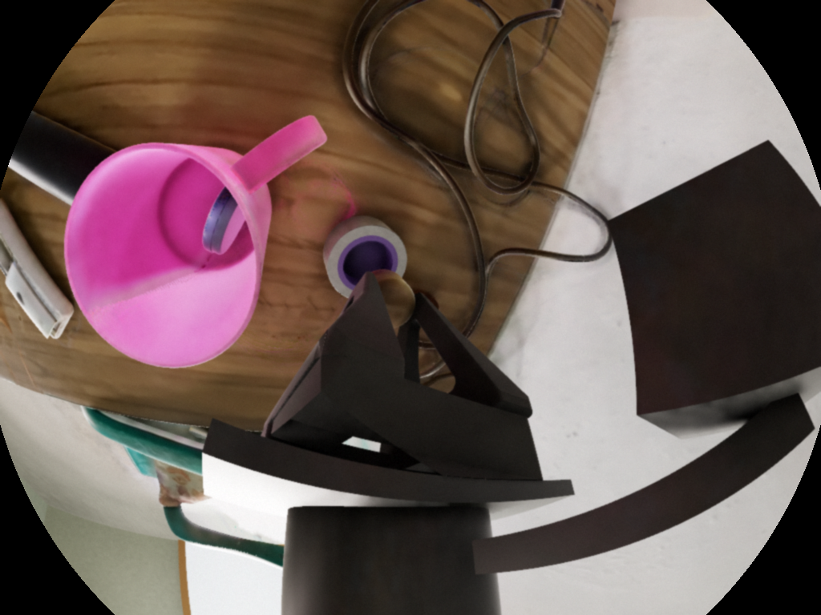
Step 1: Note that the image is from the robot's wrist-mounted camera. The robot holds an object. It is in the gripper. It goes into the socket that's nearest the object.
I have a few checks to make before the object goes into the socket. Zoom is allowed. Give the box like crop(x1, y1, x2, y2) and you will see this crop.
crop(290, 220, 440, 370)
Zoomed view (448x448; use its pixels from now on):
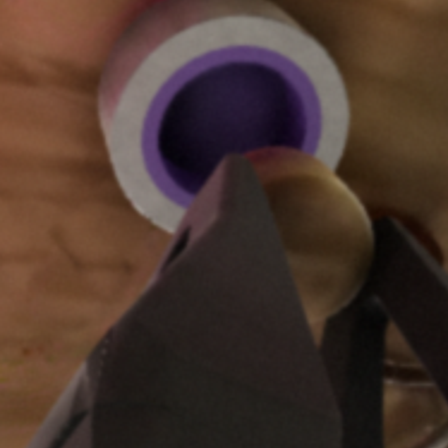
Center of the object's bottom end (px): (270, 218)
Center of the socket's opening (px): (233, 133)
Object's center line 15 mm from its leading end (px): (289, 245)
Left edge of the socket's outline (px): (157, 146)
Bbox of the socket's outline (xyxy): [158, 62, 306, 201]
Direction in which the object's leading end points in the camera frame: [-0.30, -0.33, 0.90]
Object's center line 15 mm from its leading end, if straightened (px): (296, 261)
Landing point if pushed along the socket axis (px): (225, 143)
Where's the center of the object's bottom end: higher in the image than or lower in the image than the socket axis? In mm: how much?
1.9 mm lower
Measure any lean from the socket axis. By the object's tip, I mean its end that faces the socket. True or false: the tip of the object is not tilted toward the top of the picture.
True
